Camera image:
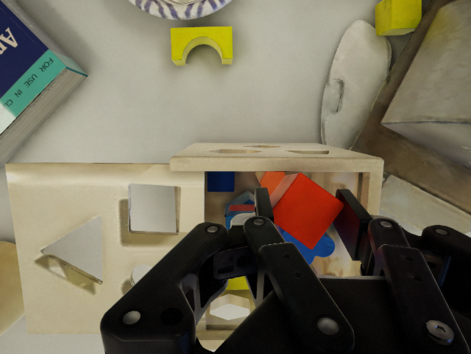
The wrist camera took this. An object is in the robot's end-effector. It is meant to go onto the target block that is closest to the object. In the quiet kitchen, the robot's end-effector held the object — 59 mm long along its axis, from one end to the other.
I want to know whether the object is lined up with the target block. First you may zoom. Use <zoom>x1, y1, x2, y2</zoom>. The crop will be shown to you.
<zoom>220, 160, 340, 280</zoom>
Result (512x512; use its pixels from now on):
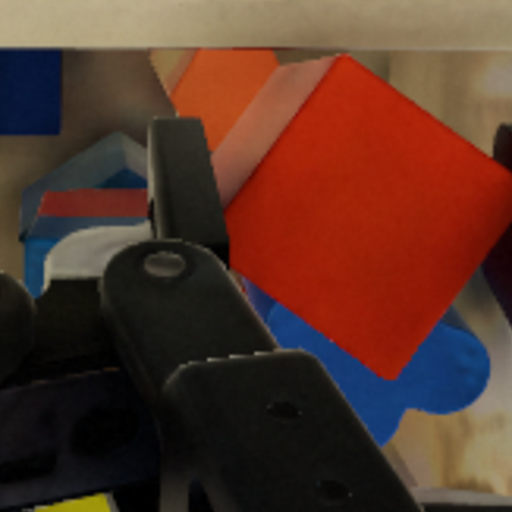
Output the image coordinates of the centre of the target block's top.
[234, 97]
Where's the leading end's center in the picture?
[298, 184]
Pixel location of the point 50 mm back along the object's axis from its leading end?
[360, 210]
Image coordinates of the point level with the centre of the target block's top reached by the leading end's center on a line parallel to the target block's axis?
[238, 103]
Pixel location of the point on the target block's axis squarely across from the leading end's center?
[293, 176]
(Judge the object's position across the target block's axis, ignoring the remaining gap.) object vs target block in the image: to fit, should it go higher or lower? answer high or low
high
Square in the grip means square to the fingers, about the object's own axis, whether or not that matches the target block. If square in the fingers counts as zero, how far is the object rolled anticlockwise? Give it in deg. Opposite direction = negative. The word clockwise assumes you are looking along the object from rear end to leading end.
-35
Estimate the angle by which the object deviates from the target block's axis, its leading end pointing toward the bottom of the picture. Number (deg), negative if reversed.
+11
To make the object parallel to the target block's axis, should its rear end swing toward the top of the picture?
no
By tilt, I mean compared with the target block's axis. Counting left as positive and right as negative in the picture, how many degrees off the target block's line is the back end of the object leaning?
2°
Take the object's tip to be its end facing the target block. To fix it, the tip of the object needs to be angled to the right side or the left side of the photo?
It needs to be angled to the left side.
